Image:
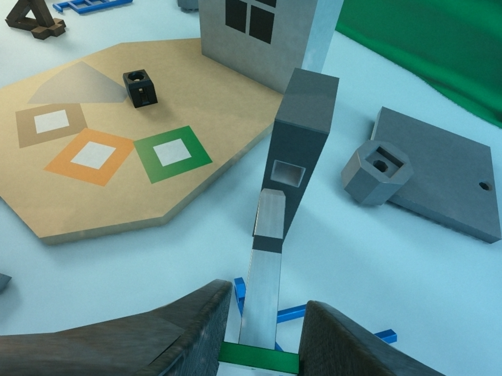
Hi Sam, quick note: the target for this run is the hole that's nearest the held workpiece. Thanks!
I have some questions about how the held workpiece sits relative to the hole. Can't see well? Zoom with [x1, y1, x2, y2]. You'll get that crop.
[200, 120, 380, 300]
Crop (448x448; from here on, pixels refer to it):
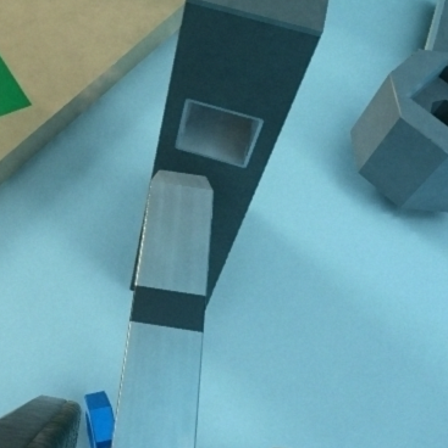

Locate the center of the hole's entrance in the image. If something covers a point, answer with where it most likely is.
(217, 134)

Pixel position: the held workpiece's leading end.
(179, 185)

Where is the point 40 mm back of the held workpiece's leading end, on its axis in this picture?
(155, 407)

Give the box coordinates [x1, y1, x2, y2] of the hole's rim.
[178, 101, 260, 165]

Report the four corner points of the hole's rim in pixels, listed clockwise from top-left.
(188, 101), (260, 121), (243, 165), (178, 146)

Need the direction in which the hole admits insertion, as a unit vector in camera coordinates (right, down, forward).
[0.29, -0.75, 0.59]

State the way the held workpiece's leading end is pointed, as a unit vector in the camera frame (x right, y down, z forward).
[0.14, -0.78, 0.61]

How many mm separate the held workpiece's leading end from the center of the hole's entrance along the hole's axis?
9.3 mm

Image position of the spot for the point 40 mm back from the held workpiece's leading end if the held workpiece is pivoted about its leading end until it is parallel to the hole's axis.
(112, 397)

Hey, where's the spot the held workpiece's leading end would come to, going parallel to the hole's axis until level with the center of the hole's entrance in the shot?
(191, 148)

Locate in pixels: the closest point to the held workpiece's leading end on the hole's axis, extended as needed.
(205, 173)

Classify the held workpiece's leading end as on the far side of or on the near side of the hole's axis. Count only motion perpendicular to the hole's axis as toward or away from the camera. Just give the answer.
far side

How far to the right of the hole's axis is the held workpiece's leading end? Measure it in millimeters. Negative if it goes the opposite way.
-3.7

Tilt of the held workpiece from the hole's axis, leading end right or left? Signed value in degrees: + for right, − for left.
-9

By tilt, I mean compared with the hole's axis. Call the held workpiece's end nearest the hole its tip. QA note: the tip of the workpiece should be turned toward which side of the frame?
Right
